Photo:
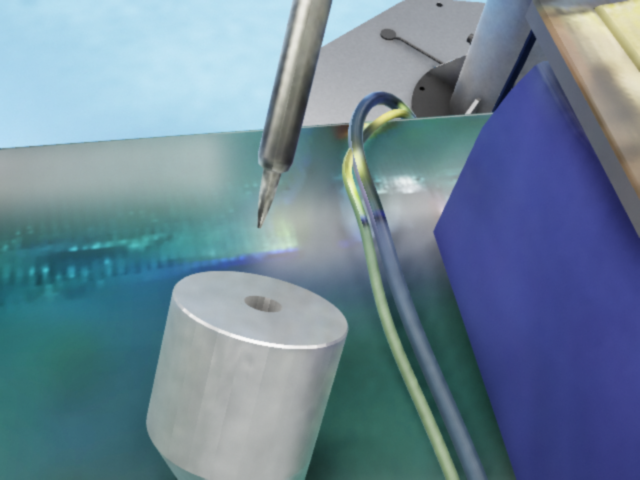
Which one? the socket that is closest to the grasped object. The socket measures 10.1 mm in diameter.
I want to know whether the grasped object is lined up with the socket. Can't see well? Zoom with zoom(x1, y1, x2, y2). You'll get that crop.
zoom(30, 70, 350, 390)
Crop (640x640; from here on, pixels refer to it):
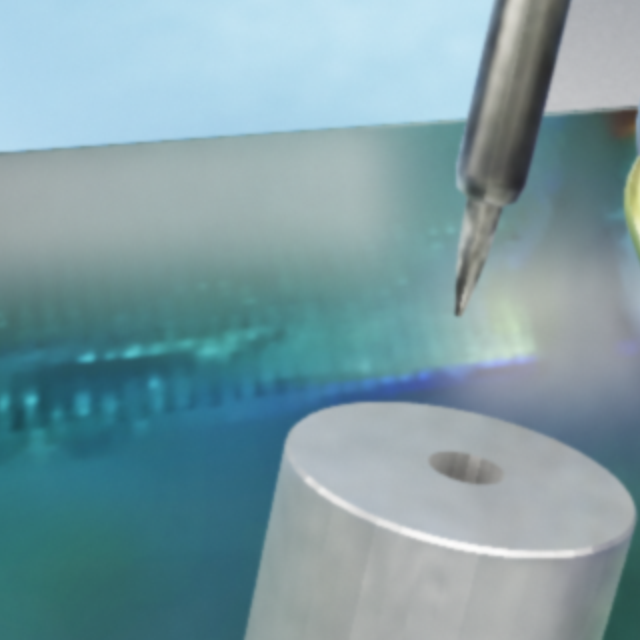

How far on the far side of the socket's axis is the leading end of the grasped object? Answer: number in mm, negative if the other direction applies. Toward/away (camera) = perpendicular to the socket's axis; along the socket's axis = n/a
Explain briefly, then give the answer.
Leading end at (458, 315), socket at (466, 467)
Gap along the axis ≈ 20.3 mm
Pushed straight in, it lands at (421, 469)
Its miss has a component of 12.3 px towards the camera
Scale that way ≈ 2.9 px/mm
Offset = 12.3 / 2.9 = 4.2 mm
=> -4.2
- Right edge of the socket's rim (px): (505, 476)
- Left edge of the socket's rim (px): (427, 458)
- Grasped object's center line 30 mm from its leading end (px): (516, 67)
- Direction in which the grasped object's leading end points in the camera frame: [-0.25, 0.95, 0.20]
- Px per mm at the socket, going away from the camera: 2.8
